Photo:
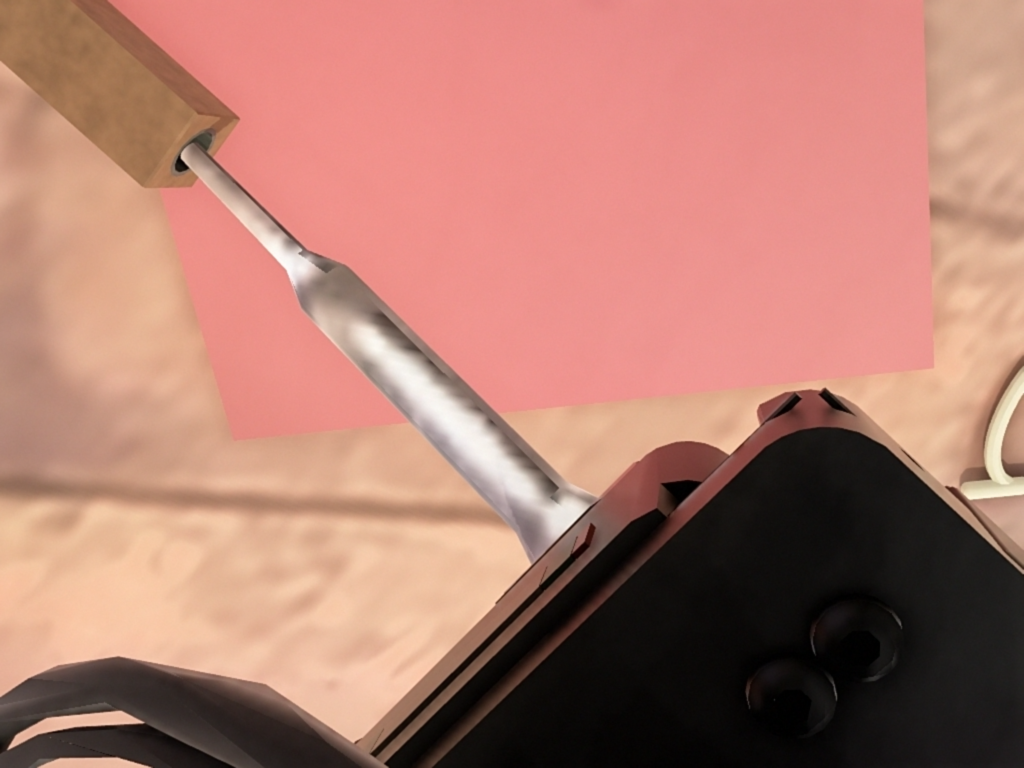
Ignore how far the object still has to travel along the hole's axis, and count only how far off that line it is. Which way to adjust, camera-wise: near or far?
Far.

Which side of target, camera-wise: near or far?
Near.

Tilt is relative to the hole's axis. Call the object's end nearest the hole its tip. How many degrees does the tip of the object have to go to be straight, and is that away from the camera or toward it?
7°, toward the camera

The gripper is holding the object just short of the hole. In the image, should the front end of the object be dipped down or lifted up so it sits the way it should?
down

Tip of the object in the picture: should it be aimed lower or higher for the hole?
lower
